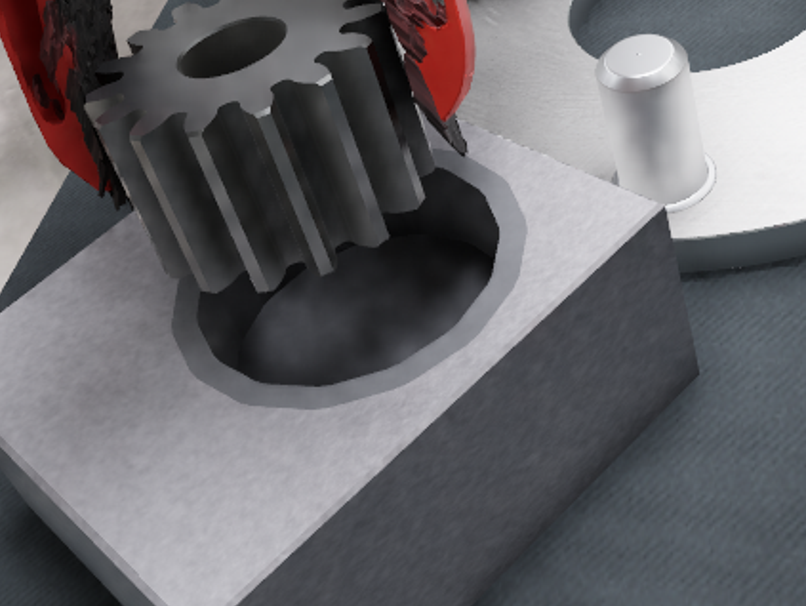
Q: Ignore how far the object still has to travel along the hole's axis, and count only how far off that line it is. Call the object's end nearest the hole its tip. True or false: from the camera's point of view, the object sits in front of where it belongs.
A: False

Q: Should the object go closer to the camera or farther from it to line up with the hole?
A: Closer

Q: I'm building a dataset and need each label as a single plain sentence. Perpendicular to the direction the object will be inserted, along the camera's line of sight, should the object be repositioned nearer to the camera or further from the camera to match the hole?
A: It should be repositioned nearer to the camera.

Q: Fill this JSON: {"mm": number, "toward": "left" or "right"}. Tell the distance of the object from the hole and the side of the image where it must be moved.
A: {"mm": 2.9, "toward": "right"}

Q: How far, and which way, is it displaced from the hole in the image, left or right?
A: 2.9 mm left

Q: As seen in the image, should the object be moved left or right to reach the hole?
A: Right

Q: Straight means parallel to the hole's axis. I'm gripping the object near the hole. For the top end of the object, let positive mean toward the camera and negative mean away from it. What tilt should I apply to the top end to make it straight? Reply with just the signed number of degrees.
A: 6

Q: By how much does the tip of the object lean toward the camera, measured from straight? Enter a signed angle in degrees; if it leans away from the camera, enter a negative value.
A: 6°
